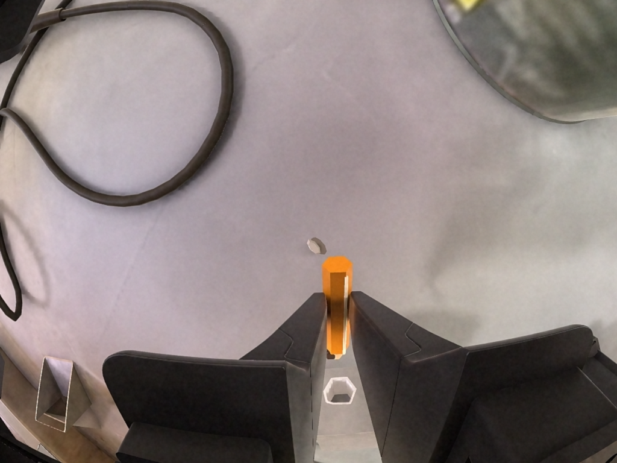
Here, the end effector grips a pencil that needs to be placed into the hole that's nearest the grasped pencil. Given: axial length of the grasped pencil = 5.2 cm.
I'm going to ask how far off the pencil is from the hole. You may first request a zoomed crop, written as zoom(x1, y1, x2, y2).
zoom(250, 280, 410, 440)
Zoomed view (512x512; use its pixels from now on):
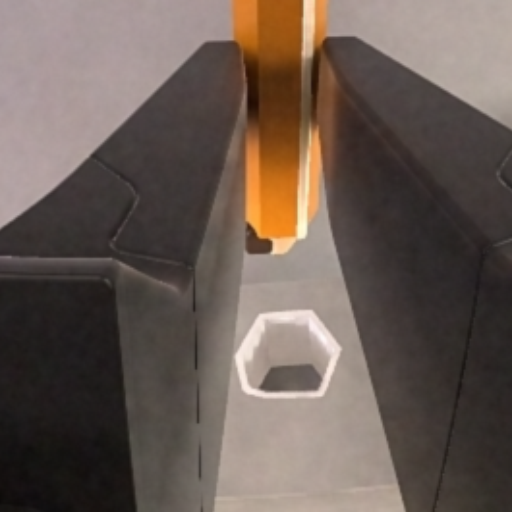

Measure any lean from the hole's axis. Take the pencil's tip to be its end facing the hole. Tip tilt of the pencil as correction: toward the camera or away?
As correction, the tip should be tilted 8° away from the camera.

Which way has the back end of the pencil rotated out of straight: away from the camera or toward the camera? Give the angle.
Away from the camera, 8°

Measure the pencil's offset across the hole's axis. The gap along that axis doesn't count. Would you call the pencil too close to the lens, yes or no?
No

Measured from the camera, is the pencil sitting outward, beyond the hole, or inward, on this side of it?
Outward

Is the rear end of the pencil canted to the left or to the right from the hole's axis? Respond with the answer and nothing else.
Right

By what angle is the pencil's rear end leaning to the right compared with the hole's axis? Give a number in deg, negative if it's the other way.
4

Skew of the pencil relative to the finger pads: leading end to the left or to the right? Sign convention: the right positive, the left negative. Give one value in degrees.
1

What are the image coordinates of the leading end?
[277, 256]

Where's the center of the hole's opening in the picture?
[287, 356]

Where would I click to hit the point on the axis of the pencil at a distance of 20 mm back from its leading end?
[279, 160]

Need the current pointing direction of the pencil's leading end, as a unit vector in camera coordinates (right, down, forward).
[0.05, 0.86, 0.51]

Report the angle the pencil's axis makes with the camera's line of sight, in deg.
36°

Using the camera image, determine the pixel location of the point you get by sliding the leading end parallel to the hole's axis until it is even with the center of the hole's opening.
[283, 303]
